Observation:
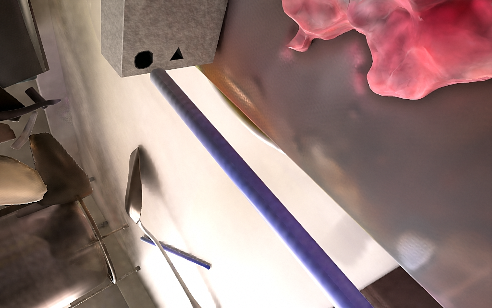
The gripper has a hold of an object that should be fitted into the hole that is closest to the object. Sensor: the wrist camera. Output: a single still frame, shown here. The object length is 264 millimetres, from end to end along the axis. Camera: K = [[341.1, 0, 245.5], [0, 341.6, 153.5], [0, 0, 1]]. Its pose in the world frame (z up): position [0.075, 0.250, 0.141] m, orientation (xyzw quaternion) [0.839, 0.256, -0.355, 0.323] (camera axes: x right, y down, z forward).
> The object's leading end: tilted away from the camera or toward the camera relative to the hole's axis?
away
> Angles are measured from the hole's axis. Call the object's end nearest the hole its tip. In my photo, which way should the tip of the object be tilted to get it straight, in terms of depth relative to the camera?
Toward the camera
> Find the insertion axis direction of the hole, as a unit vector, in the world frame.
[-1.00, 0.00, 0.00]
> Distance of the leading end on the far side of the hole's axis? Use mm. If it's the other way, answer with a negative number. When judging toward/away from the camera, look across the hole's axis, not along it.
1.7
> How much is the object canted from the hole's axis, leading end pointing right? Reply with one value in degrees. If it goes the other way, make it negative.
1
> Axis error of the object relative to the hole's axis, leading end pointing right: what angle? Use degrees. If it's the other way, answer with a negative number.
1
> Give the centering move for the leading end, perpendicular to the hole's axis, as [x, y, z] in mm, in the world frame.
[0.0, 1.4, 0.9]
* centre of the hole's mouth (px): (143, 60)
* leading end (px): (156, 74)
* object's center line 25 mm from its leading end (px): (181, 103)
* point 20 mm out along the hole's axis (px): (167, 86)
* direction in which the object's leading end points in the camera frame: [-0.55, -0.60, 0.59]
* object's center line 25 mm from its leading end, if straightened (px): (188, 109)
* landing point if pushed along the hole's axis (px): (145, 62)
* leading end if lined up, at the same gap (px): (154, 72)
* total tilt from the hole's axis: 11°
